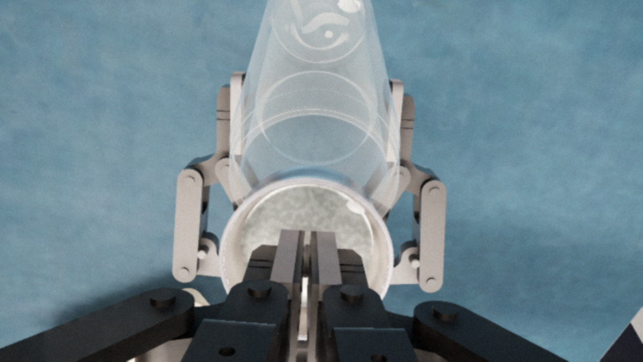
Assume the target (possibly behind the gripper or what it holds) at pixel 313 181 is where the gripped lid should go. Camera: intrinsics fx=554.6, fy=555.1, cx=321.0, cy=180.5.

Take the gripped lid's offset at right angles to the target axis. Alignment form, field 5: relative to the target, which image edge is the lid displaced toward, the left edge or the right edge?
Left edge
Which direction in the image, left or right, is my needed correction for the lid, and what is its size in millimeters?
Right, 1.4 mm
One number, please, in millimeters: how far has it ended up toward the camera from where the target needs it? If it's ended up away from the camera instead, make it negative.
-3.7 mm
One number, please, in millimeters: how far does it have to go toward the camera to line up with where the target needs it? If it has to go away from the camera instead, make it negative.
+3.7 mm
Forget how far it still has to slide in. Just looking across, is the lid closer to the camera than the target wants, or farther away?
farther away
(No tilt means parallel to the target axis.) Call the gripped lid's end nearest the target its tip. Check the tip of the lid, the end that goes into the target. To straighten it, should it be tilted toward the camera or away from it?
Toward the camera
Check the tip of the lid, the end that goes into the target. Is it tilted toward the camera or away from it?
Away from it
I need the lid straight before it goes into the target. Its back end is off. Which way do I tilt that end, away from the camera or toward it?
Away from the camera.
